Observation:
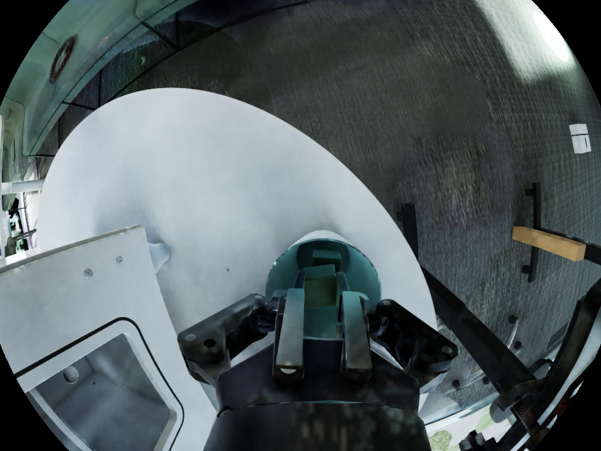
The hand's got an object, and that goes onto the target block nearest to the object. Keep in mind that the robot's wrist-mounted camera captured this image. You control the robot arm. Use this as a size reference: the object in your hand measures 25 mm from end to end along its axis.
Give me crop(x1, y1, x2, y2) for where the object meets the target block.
crop(290, 200, 390, 300)
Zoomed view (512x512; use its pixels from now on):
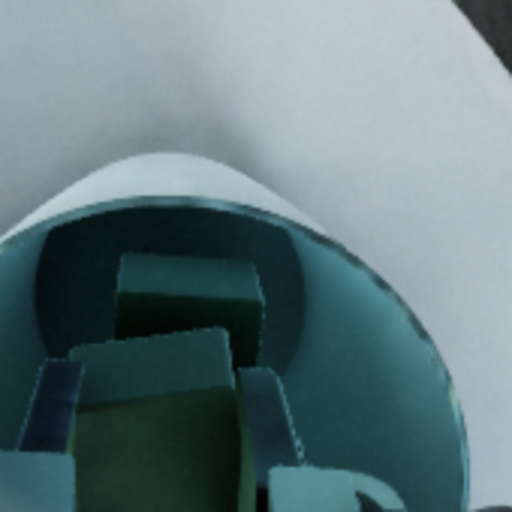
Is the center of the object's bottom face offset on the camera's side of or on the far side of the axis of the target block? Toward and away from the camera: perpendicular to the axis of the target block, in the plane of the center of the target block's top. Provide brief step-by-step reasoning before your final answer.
Leading end at [158, 406], target block at [184, 366]
Gap along the axis ≈ 10.9 mm
Pushed straight on, it lands at [158, 381]
Its miss has a component of 13.5 px away from the camera
Scale that way ≈ 5.35 px/mm
Offset = 13.5 / 5.35 = 2.5 mm
=> Far side
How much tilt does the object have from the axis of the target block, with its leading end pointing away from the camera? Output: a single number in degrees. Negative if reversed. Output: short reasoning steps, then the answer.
If it were straight, the object would be seen about 24° from end-on
It's seen about 24° from end-on
Its rear end leans 24 - 24 = 0°
=> 0
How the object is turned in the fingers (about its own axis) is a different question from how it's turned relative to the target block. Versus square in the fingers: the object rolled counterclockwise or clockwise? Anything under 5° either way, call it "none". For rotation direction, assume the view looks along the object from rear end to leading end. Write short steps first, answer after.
Across its leading end, its midline runs from [81, 415] to [235, 395]
Square in the fingers, that would run from [80, 400] to [235, 410]
So it's rolled about 12° counterclockwise
=> Counterclockwise
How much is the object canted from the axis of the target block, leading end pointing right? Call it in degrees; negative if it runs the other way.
0
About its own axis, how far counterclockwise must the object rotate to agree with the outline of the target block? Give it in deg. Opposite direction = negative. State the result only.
-13
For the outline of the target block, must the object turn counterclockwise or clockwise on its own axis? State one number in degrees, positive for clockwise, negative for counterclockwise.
13
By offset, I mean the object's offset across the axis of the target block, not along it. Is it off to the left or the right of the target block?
left
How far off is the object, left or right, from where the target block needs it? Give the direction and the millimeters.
4.6 mm left
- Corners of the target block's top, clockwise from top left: [116, 291], [266, 301], [250, 438], [105, 428]
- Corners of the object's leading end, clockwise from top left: [68, 345], [225, 324], [243, 463], [93, 482]
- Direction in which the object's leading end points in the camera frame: [0.09, -0.18, 0.98]
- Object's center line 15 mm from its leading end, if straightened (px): [157, 445]
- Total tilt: 1°
